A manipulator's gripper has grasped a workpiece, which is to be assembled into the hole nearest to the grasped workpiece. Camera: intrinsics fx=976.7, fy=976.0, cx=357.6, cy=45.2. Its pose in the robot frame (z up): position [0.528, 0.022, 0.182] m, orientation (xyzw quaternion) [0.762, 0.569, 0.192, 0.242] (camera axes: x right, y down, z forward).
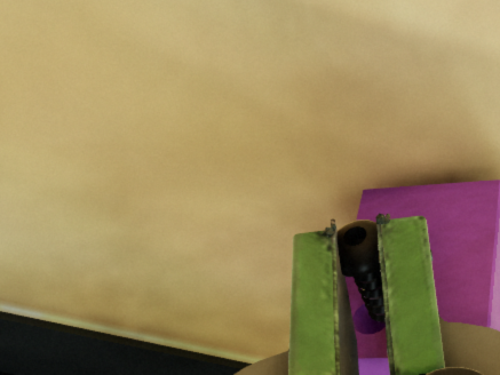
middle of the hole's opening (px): (371,317)
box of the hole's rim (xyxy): [352, 301, 390, 334]
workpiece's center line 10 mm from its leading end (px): (370,273)
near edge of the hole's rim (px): (377,332)
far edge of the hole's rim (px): (365,303)
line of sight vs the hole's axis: 41°
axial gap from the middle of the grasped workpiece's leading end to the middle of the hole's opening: 6.0 mm
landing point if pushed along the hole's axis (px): (395,332)
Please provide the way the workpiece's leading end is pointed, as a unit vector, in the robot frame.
[1.00, -0.01, -0.01]
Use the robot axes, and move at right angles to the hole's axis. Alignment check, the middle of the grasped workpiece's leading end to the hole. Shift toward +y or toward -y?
-y
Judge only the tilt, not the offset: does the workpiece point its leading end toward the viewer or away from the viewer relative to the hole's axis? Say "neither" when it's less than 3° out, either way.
neither
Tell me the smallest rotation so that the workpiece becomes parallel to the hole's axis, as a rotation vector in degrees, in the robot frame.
[0, -1, 0]
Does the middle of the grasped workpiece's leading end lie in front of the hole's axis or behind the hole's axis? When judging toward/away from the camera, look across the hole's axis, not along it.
in front
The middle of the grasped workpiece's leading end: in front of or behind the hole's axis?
in front
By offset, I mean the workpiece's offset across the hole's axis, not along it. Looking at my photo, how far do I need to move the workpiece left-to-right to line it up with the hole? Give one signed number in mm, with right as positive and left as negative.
-2.8 mm
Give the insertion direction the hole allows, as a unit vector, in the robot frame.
[1.00, 0.00, 0.00]
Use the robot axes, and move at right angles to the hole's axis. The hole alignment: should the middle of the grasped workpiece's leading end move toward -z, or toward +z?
-z
